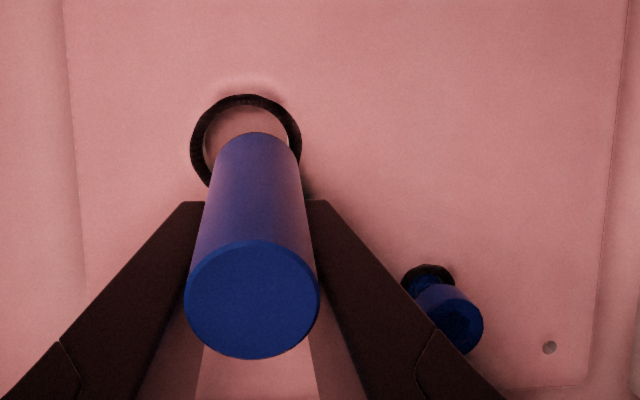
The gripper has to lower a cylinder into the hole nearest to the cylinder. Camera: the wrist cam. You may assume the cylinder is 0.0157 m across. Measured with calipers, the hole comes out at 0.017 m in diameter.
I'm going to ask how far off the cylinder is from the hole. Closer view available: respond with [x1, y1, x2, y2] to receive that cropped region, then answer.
[90, 40, 420, 370]
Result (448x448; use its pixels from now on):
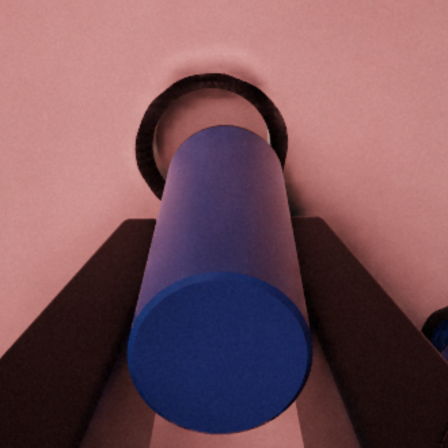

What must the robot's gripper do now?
Swing the cylinder's back end 7° toward the top of the picture, pivoting on its leading end. Move the cylinder 2 mm to the left and 3 mm toward the top of the picture. Then guide it straight in.
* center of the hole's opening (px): [212, 147]
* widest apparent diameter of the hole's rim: 119 px
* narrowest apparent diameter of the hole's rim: 115 px
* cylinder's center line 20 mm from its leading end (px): [224, 232]
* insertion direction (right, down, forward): [-0.11, -0.23, 0.97]
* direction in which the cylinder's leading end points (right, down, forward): [-0.08, -0.35, 0.93]

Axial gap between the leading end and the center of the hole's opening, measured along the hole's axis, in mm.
Unclear from nearly end-on: roughly 3 to 16 mm. A side view would help.
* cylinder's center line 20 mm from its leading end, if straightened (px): [228, 212]
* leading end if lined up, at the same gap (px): [212, 156]
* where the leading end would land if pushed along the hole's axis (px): [225, 168]
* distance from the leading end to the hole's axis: 4 mm
